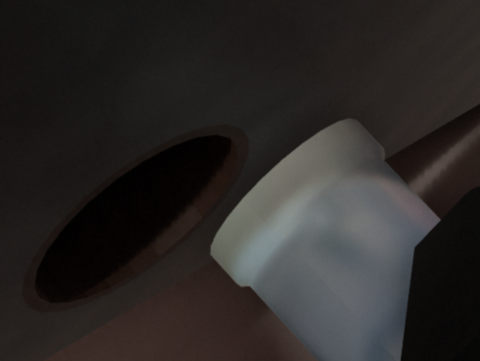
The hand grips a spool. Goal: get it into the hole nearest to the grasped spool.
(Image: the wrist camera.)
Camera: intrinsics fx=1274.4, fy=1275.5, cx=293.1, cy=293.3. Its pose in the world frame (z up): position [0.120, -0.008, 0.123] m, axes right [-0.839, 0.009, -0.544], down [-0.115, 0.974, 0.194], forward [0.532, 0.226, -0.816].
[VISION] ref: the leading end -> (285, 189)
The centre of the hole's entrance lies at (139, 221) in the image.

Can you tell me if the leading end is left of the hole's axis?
no
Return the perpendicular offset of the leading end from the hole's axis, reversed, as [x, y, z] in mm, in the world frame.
[3.0, 3.2, 11.1]
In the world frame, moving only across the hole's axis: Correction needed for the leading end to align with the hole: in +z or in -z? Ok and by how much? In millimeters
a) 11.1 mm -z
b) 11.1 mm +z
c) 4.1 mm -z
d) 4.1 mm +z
b
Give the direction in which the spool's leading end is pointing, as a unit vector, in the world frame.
[0.73, -0.68, 0.09]
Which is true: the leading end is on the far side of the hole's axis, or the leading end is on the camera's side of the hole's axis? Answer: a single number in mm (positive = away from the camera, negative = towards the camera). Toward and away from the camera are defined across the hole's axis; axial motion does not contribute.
6.9
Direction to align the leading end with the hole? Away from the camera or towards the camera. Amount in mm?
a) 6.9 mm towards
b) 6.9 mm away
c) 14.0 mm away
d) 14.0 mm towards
a
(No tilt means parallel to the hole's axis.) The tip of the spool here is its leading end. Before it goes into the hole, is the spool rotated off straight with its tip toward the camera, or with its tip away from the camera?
It's rotated with its tip toward the camera.
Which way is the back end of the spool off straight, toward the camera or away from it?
Away from the camera, by 4°.
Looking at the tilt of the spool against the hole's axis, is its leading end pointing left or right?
left
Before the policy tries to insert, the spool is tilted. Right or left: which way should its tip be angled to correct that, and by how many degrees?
Right, 3 degrees
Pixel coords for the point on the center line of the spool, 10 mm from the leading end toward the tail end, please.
(374, 285)
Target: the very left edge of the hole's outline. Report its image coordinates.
(43, 300)
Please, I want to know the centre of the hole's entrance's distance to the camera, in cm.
9.1 cm
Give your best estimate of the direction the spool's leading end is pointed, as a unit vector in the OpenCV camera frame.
[-0.67, -0.73, 0.16]
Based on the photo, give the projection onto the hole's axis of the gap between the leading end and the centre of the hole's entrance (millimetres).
2.8 mm
